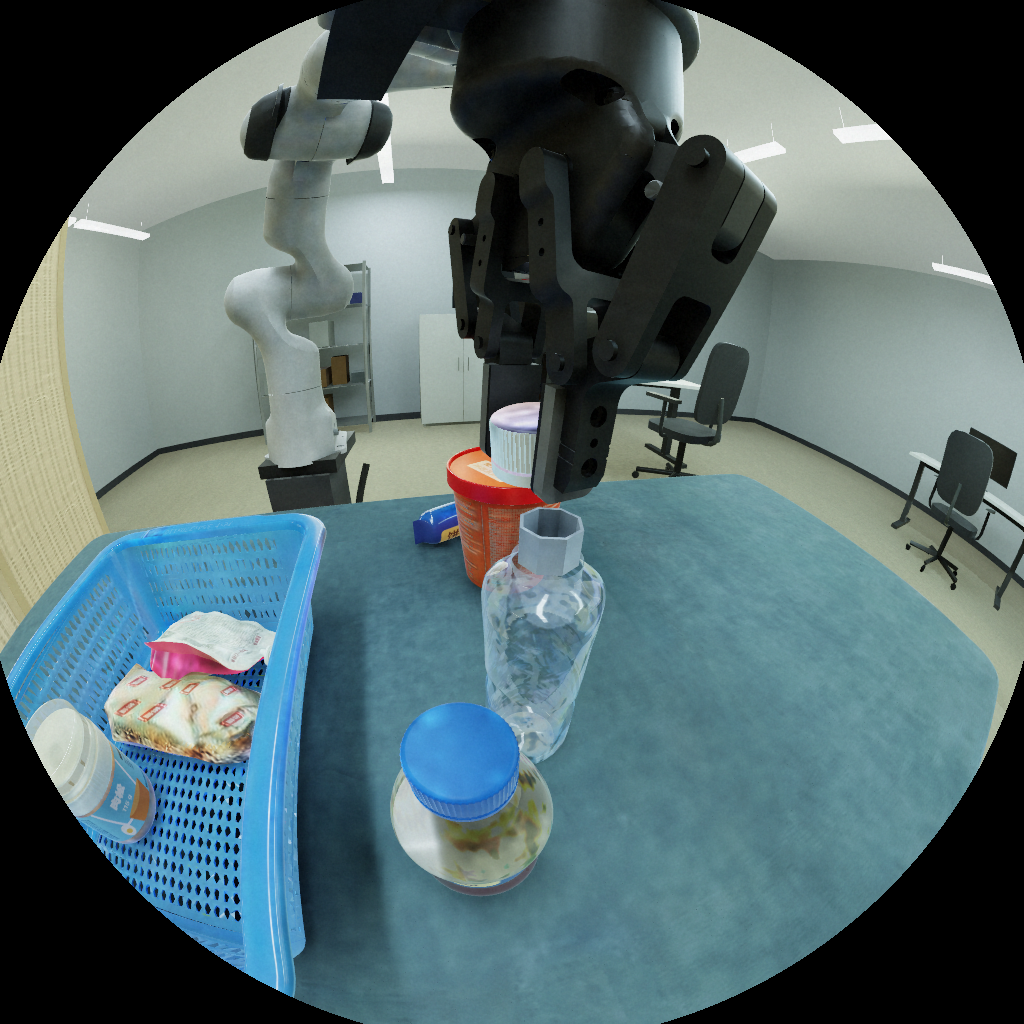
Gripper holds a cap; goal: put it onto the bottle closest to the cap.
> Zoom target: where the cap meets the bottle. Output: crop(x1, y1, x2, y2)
crop(430, 390, 610, 570)
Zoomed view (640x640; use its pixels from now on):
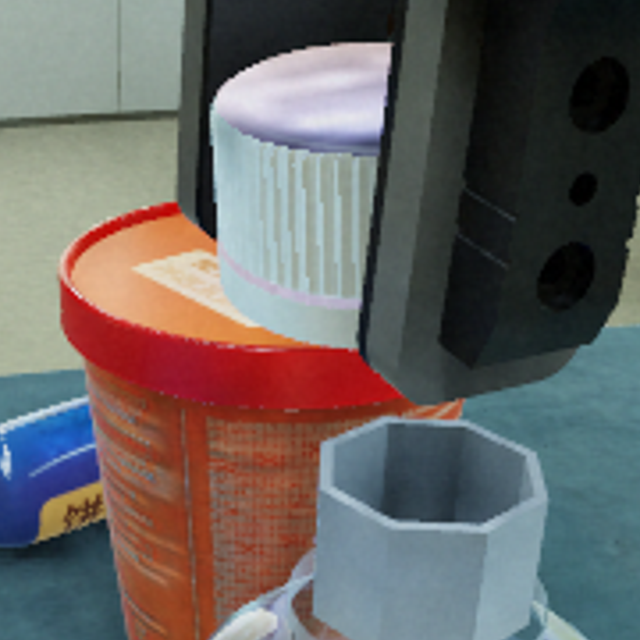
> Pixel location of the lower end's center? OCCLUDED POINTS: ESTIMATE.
(375, 270)
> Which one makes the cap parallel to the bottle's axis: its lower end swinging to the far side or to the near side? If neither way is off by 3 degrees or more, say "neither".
near side
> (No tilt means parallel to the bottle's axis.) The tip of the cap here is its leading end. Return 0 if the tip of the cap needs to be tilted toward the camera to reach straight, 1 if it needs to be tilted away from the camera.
0
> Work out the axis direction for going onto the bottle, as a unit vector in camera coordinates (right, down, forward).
[-0.03, 0.88, 0.47]
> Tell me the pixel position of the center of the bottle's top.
(431, 470)
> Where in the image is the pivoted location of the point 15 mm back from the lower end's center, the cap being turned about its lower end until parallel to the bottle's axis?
(383, 131)
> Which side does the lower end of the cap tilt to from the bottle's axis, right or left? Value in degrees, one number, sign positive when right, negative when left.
4
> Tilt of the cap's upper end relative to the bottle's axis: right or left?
left
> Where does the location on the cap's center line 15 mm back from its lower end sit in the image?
(372, 137)
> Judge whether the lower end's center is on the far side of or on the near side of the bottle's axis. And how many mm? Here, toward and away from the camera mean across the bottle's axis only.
0.3 mm to the far side
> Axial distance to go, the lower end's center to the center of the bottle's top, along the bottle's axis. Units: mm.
23.1 mm
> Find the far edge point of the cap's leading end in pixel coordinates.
(382, 203)
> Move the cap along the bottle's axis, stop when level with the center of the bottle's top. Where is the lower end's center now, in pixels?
(362, 463)
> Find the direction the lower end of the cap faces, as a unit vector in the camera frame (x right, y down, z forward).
[0.05, 0.81, 0.58]
